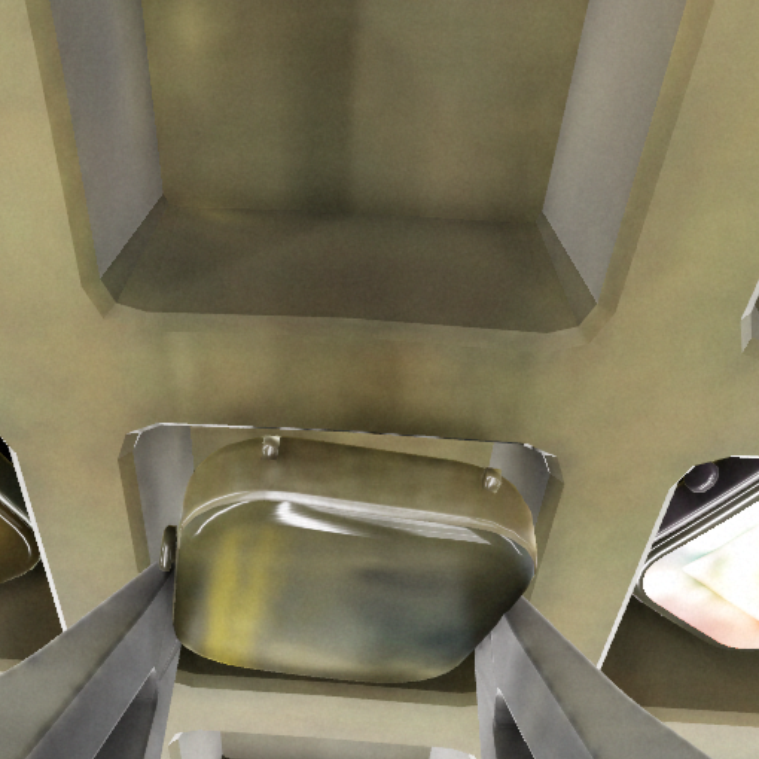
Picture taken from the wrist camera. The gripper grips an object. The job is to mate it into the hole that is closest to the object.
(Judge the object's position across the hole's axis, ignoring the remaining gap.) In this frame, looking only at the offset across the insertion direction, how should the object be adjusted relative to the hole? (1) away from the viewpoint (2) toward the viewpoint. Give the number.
1
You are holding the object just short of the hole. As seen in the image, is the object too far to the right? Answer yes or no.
Yes
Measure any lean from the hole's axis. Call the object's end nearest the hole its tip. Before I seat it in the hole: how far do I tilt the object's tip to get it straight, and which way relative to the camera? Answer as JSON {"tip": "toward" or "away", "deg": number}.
{"tip": "away", "deg": 13.3}
